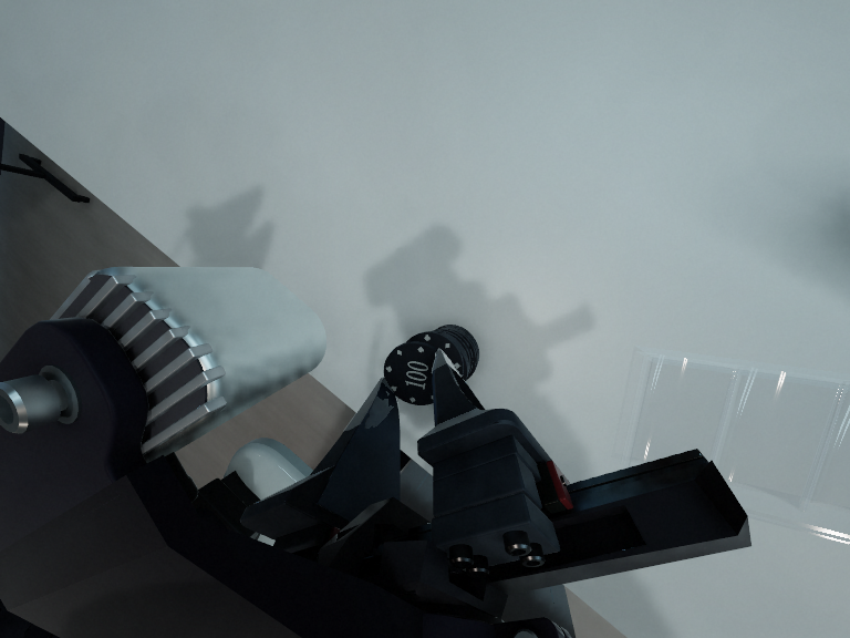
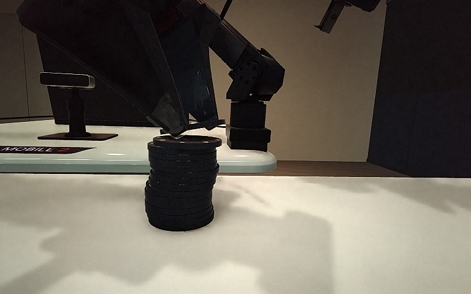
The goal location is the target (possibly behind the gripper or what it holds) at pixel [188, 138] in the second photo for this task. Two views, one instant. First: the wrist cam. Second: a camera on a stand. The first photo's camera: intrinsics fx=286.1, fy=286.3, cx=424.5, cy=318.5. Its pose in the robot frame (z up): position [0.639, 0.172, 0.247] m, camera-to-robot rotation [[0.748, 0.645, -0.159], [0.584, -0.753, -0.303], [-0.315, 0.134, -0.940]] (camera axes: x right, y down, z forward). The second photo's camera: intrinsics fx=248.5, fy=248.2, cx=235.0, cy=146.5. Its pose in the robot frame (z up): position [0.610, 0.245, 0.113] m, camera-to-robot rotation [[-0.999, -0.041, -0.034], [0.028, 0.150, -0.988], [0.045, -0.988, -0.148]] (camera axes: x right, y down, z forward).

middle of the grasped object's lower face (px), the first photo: (417, 373)
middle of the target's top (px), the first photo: (429, 365)
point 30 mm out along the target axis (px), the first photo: (410, 383)
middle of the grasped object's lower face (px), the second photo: (193, 129)
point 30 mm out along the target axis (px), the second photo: (189, 84)
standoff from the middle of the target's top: 5 mm
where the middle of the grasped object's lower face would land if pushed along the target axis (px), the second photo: (193, 137)
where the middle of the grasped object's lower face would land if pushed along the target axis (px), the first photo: (420, 370)

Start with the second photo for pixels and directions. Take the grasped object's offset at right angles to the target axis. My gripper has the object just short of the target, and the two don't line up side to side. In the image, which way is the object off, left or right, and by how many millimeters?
Right, 3 mm

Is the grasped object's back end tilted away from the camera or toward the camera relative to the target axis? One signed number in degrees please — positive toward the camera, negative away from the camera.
-5

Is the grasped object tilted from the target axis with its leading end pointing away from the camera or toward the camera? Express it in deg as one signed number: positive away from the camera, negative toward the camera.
-5

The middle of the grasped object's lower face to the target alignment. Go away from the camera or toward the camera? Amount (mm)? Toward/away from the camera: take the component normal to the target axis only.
toward, 6 mm

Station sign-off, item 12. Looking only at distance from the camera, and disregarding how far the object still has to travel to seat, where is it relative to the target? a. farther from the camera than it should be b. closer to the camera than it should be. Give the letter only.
a

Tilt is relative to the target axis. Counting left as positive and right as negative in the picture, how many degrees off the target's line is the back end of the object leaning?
11°

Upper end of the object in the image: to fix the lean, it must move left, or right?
right

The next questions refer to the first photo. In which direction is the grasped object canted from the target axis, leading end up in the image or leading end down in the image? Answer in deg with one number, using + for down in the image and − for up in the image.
-10

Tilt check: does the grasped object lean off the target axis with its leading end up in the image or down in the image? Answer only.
up

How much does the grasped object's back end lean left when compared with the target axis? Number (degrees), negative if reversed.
-7

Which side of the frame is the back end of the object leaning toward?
Right
